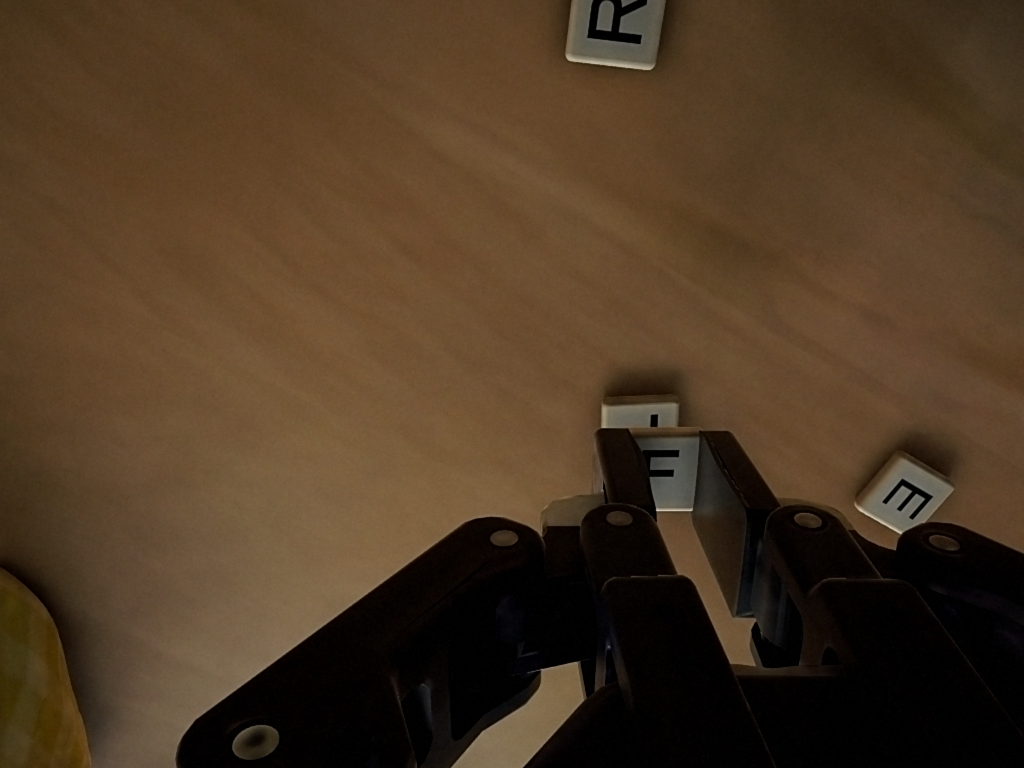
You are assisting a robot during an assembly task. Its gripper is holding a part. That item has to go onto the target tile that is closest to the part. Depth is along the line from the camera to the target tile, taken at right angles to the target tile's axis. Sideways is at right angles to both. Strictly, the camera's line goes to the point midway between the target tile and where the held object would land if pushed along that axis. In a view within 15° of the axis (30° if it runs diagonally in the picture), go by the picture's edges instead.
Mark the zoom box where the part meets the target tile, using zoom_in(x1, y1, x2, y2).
zoom_in(570, 310, 770, 510)
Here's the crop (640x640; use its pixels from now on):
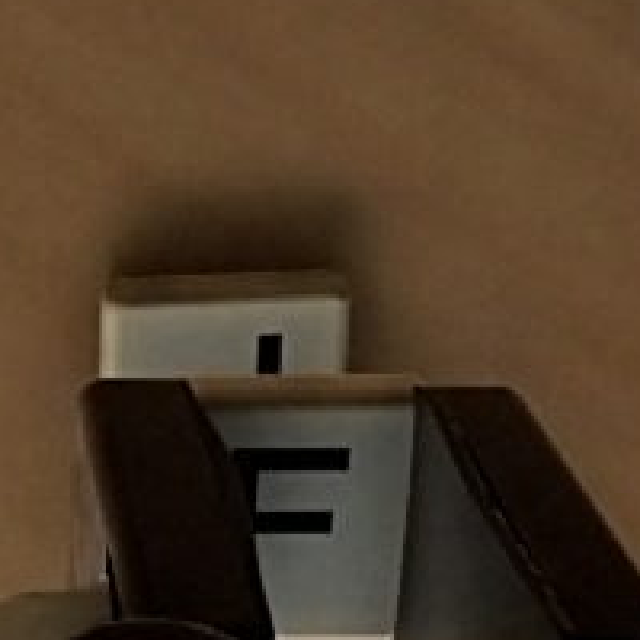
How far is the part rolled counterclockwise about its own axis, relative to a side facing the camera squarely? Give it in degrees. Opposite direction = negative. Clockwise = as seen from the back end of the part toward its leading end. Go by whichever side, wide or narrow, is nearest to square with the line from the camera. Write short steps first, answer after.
Across its leading end, its midline runs from [139, 497] to [416, 496]
Square to the camera, that would run from [147, 545] to [410, 448]
So it's rolled about 22° clockwise
Answer: -22
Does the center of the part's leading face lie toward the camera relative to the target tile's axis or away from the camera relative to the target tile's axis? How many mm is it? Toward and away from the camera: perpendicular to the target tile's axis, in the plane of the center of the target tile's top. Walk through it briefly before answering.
Leading end at [278, 497], target tile at [227, 403]
Gap along the axis ≈ 23.4 mm
Pushed straight on, it lands at [212, 353]
Its miss has a component of 51.1 px toward the camera
Scale that way ≈ 11.66 px/mm
Offset = 51.1 / 11.66 = 4.4 mm
Answer: toward, 4.4 mm
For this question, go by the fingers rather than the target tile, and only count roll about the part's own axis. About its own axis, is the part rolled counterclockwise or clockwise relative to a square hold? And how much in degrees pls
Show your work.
Across its leading end, its midline runs from [139, 497] to [416, 496]
Square in the fingers, that would run from [139, 496] to [416, 498]
So it's rolled about 1° counterclockwise
Answer: counterclockwise, 1 degree
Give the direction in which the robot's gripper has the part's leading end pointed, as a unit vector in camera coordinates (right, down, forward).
[0.00, -0.35, 0.94]
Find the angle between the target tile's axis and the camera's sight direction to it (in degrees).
28 degrees
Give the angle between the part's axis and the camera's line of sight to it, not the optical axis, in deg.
28 degrees
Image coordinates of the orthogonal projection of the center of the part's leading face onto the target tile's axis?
[293, 551]
